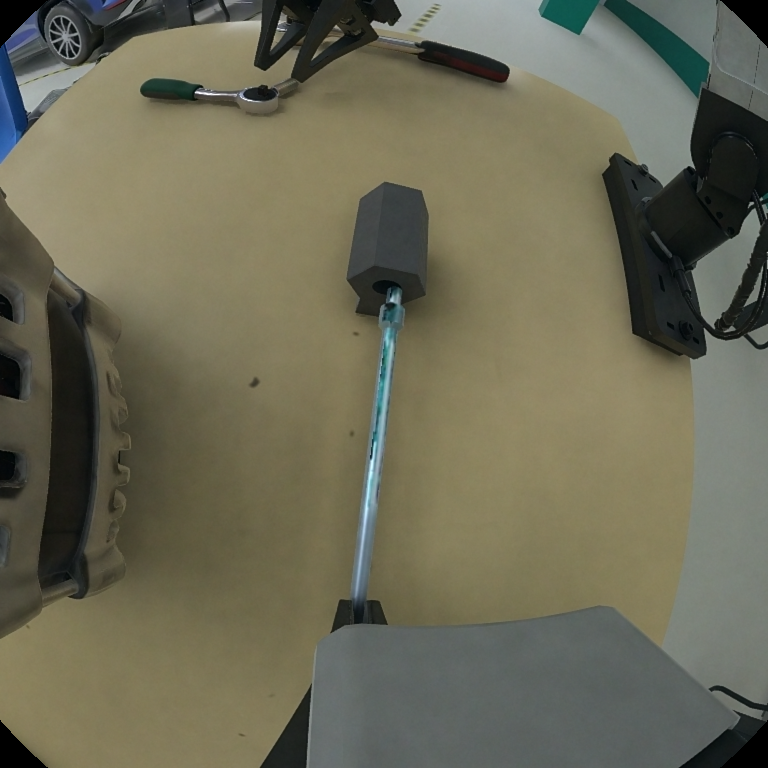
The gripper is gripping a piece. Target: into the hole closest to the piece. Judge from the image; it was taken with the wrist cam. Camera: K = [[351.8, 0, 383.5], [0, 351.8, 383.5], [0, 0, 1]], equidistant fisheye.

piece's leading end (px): x=395, y=289
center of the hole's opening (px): x=386, y=287
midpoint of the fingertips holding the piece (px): x=357, y=606
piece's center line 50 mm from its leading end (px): x=381, y=402
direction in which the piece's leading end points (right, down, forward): [0.11, -0.96, 0.26]
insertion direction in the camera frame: [0.09, -0.96, 0.25]
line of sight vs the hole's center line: 60°
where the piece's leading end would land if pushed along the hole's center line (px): x=395, y=286
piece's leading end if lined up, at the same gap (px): x=386, y=290
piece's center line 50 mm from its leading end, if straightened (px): x=385, y=402
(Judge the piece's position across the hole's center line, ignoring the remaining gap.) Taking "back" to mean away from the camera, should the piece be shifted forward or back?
back
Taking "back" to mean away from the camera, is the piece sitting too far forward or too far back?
too far forward
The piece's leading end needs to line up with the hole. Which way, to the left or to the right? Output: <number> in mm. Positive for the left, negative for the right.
+3.7
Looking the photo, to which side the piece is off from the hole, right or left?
Right
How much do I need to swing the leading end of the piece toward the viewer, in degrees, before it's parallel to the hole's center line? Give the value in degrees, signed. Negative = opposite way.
0
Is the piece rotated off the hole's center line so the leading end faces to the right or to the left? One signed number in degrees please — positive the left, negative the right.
-2
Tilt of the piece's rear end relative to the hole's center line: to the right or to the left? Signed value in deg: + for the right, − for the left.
-2
